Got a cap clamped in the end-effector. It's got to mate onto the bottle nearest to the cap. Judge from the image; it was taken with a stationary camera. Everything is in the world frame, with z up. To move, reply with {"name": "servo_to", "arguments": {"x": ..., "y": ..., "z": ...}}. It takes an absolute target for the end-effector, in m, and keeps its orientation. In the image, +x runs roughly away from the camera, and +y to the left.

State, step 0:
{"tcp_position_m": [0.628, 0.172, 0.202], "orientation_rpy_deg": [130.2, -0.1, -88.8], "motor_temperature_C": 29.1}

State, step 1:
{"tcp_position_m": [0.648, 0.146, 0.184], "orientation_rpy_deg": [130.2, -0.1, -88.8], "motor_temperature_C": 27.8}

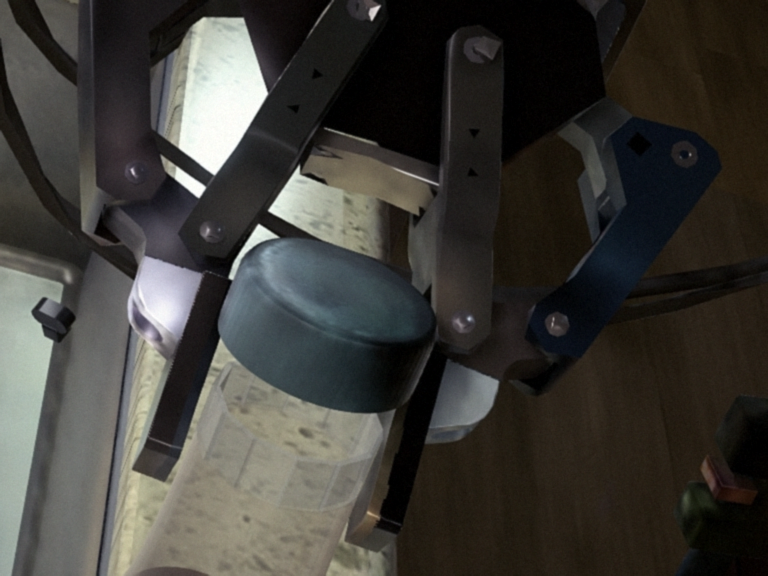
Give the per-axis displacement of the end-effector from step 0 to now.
[0.020, -0.026, -0.018]

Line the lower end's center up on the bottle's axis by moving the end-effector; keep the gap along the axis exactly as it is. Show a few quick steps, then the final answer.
Now at [0.648, 0.146, 0.184]
Move by [-0.003, -0.001, 0.000]
x: 0.648 - 0.003 = 0.645
y: 0.146 - 0.001 = 0.145
z: 0.184 + 0.000 = 0.184
Final answer: {"name": "servo_to", "arguments": {"x": 0.645, "y": 0.145, "z": 0.184}}
